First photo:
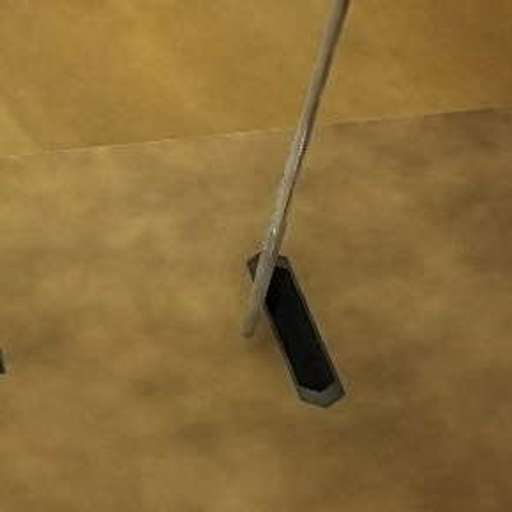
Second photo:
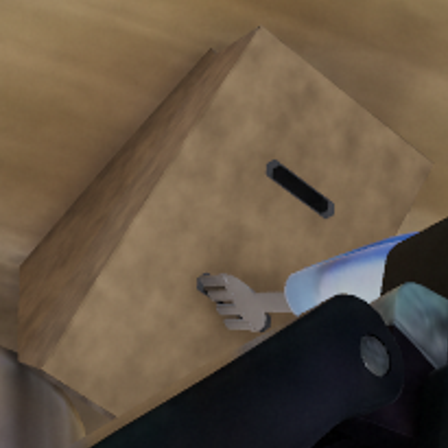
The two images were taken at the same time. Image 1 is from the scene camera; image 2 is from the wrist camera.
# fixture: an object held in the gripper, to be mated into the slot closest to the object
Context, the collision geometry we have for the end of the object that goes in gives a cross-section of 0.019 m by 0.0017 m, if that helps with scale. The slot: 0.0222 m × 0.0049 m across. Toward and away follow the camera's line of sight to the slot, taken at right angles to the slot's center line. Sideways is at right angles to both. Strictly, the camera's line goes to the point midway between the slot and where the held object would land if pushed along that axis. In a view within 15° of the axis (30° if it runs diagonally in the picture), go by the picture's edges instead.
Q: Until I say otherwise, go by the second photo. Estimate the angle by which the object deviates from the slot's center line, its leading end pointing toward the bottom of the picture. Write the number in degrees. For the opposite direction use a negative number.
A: 0.2
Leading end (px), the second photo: x=214, y=302
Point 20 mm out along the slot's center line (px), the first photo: x=328, y=217
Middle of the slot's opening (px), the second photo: x=234, y=302

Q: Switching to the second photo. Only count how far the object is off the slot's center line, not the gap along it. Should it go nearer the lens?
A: No
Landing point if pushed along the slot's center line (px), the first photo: x=256, y=296

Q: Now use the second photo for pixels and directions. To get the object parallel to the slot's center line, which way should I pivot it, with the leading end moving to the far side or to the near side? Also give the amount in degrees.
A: 0.8° to the far side

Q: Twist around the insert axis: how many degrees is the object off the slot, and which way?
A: 26.7°, clockwise
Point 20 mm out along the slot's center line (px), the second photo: x=260, y=302
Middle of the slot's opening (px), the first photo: x=293, y=325
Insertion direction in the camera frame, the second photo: [-0.53, 0.15, 0.84]
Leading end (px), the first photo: x=257, y=290
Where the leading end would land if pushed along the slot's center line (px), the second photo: x=213, y=302
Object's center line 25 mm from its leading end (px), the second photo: x=248, y=301

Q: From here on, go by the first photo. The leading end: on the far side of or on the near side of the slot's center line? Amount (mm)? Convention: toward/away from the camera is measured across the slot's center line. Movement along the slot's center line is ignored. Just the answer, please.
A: 3.2 mm to the far side

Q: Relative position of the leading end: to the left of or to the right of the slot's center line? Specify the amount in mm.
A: 5.8 mm left

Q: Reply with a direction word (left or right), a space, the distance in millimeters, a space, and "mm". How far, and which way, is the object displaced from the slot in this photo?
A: left 5.8 mm
